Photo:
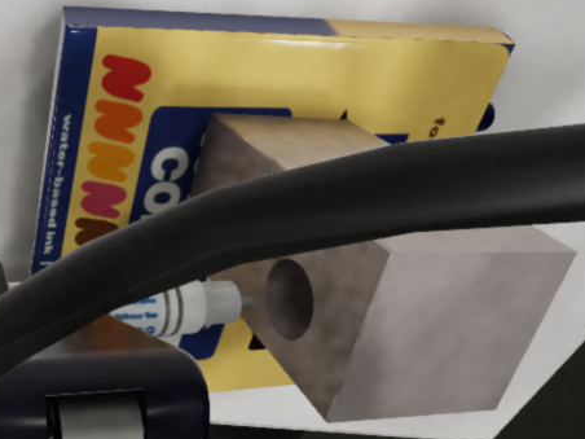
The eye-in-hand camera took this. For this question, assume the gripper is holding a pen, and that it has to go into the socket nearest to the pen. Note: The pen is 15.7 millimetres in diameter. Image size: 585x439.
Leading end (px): (255, 300)
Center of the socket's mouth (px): (287, 299)
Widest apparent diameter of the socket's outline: 82 px
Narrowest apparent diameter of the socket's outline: 48 px
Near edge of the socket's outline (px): (313, 298)
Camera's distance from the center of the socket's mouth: 20.1 cm
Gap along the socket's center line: 2 mm
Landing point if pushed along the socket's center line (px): (260, 300)
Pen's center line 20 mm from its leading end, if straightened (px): (190, 301)

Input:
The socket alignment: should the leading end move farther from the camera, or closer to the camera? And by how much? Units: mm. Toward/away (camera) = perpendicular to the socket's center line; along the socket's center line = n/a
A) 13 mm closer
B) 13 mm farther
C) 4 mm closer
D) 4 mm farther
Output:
A

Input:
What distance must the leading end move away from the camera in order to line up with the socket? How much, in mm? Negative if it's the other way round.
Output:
-13

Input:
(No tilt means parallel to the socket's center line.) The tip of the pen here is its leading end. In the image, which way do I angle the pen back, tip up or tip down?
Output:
Tip down

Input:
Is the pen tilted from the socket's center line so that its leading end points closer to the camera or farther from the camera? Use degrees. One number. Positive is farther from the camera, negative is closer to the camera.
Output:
0
